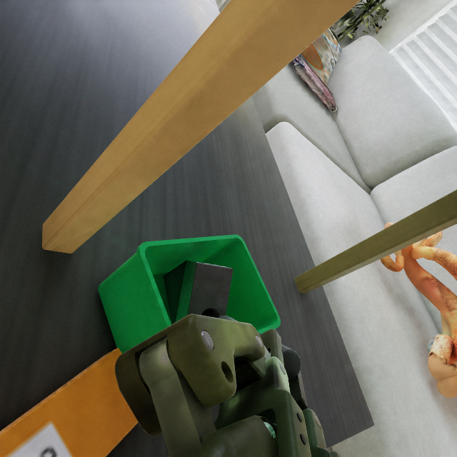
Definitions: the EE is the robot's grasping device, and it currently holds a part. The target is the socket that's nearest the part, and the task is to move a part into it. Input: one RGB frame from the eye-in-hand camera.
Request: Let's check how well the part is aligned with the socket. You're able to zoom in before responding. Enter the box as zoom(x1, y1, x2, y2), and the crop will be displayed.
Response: zoom(160, 280, 260, 380)
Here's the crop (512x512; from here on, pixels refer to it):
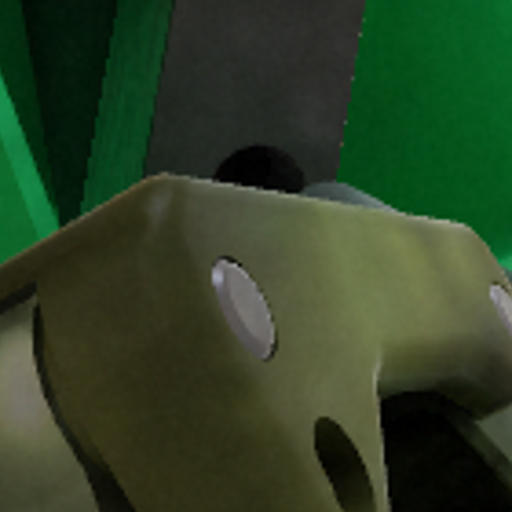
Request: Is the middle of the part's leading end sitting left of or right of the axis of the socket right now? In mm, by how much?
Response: right, 3.7 mm
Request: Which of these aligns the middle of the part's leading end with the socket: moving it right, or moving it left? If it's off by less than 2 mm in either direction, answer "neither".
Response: left
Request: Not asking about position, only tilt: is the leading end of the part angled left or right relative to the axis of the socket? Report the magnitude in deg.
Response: Hard to tell from this view: somewhere between 11° left and 18° right. I'd look again from closer, or from another side.
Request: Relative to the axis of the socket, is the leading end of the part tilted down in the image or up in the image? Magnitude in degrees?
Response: Hard to tell from this view: somewhere between 11° up and 17° down. I'd look again from closer, or from another side.
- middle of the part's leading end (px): [324, 232]
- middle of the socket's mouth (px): [257, 196]
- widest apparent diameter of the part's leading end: 107 px
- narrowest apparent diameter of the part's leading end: 95 px
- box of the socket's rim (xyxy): [208, 145, 306, 248]
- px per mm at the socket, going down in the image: 6.0
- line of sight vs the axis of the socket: 19°
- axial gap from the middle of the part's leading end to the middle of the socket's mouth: 26.5 mm
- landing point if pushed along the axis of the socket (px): [279, 196]
